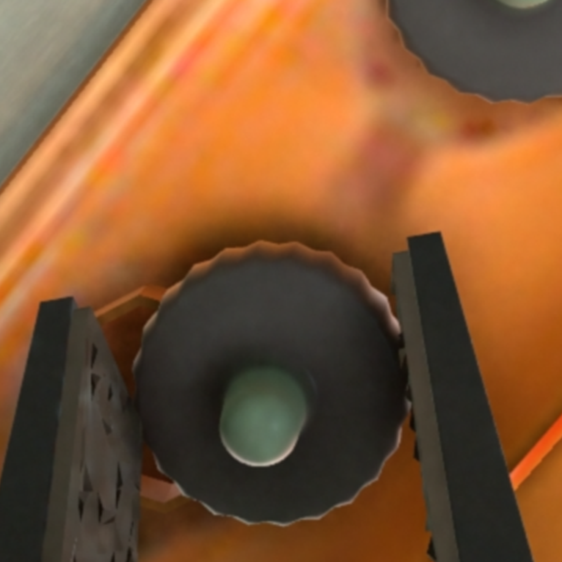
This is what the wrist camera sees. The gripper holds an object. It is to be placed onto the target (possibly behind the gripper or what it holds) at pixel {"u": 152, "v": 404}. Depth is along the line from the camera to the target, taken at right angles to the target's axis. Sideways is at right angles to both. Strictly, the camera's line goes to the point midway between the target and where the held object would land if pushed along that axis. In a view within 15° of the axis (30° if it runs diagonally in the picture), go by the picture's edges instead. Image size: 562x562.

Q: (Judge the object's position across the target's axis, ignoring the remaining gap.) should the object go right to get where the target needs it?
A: no
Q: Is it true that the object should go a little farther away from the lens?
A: Yes
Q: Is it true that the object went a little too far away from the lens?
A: No
